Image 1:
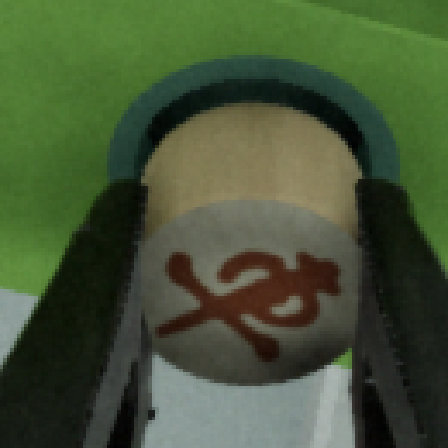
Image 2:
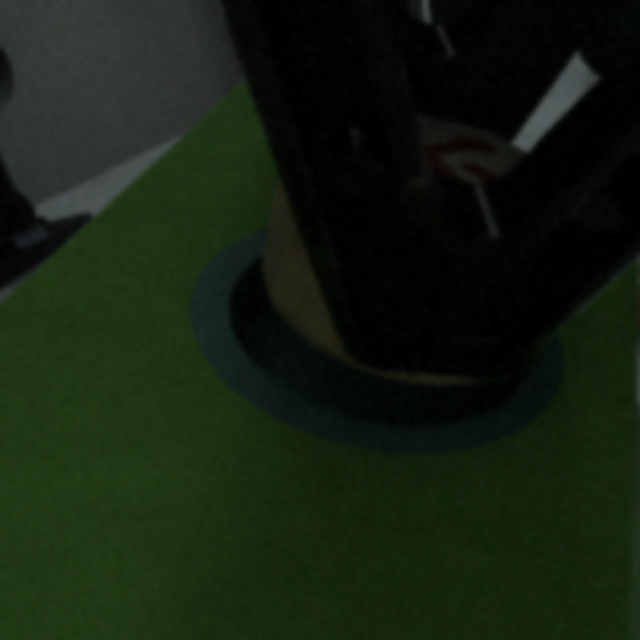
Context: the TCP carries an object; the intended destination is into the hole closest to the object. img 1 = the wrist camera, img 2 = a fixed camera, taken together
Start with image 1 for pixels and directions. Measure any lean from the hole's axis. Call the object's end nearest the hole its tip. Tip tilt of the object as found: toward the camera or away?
As found, the tip is tilted 2° away from the camera.
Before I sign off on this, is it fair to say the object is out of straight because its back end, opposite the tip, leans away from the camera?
No
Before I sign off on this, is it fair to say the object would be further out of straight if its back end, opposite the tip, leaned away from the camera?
No
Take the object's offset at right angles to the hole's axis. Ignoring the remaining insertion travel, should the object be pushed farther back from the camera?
Yes.
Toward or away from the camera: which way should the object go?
Away from the camera
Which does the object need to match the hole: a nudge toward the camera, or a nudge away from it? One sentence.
It needs a nudge away from the camera.
